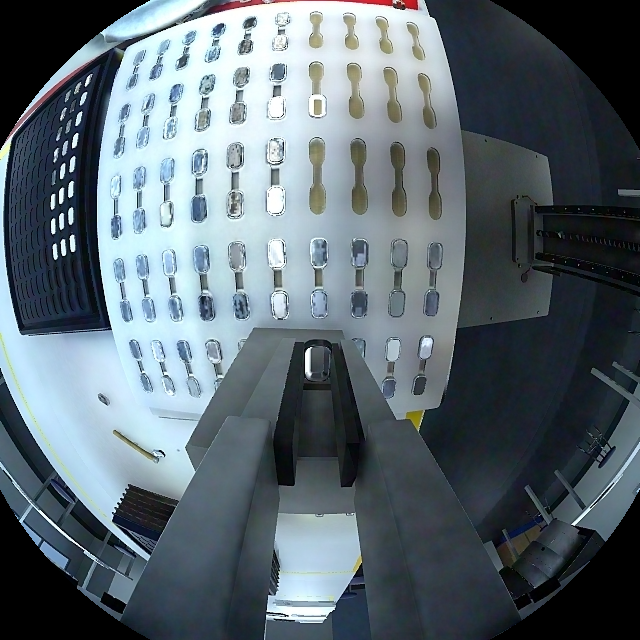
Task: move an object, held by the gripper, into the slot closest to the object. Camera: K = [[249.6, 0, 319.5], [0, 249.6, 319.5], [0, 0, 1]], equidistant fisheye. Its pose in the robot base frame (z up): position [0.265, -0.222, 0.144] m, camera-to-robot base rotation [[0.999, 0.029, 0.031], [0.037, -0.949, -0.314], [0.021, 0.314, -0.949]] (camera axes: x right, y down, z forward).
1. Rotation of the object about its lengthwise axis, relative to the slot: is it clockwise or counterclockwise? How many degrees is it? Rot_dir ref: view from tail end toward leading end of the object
counterclockwise, 2°
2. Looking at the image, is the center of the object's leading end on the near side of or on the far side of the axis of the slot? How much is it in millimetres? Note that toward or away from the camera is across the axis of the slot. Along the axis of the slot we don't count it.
far side, 2.2 mm
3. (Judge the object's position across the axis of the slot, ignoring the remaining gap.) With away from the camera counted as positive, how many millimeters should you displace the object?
-2.2 mm
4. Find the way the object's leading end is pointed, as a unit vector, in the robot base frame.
[0.01, -0.98, -0.18]
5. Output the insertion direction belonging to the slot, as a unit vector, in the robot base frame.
[0.00, -1.00, 0.00]
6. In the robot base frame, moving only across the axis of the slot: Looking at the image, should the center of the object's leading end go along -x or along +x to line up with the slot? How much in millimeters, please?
-x, 0.2 mm
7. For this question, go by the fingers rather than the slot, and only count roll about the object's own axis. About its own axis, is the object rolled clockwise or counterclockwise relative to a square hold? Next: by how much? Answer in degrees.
counterclockwise, 3°
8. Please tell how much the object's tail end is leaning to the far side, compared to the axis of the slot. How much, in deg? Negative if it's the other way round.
-11
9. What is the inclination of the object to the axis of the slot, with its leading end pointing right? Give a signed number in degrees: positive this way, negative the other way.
0
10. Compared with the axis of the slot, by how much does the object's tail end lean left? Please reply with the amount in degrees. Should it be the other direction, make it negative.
0
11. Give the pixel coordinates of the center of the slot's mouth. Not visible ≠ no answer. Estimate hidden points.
(316, 386)
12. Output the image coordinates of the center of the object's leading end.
(316, 380)
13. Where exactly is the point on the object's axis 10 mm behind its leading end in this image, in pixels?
(317, 356)
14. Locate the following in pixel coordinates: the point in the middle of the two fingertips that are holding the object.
(317, 359)
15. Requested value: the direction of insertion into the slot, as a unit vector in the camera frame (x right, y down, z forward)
[-0.04, 0.95, 0.31]
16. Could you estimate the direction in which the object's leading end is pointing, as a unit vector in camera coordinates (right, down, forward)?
[-0.03, 0.88, 0.48]
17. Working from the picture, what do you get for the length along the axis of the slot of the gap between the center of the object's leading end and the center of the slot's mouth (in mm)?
1.2 mm
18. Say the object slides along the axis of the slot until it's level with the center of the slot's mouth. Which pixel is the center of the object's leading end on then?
(316, 383)
